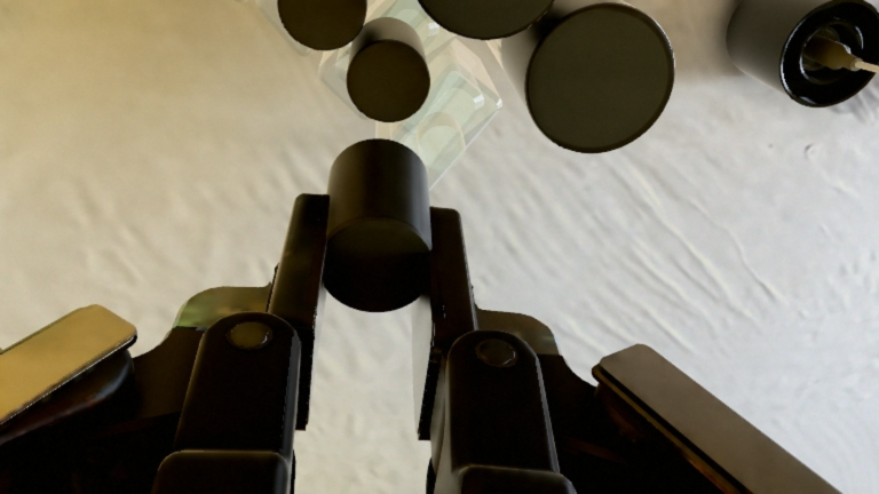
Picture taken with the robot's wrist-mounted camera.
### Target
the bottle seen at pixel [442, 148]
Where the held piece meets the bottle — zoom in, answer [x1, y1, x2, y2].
[220, 20, 550, 350]
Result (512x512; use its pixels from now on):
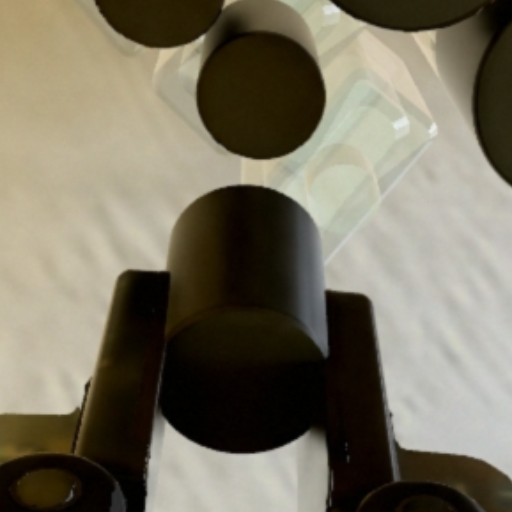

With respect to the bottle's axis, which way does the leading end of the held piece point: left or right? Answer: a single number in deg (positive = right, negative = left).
+1.8

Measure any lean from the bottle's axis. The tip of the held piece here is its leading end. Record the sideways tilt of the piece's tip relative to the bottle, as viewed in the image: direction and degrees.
Right, 1.8°

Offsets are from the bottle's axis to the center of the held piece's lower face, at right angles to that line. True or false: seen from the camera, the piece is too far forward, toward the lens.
True

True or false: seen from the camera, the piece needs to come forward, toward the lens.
False

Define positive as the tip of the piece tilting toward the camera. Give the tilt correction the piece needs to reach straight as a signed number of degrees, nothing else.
-7.0

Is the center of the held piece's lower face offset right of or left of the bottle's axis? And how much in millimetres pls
Left, 15 mm

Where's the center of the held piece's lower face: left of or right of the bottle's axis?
Left
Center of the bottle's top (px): (344, 199)
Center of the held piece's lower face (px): (246, 254)
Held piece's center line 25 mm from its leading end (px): (242, 373)
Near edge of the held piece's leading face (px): (235, 185)
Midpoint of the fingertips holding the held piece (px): (239, 350)
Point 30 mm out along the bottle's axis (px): (360, 271)
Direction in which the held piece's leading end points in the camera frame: [-0.05, -0.58, 0.81]
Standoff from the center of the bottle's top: 49 mm
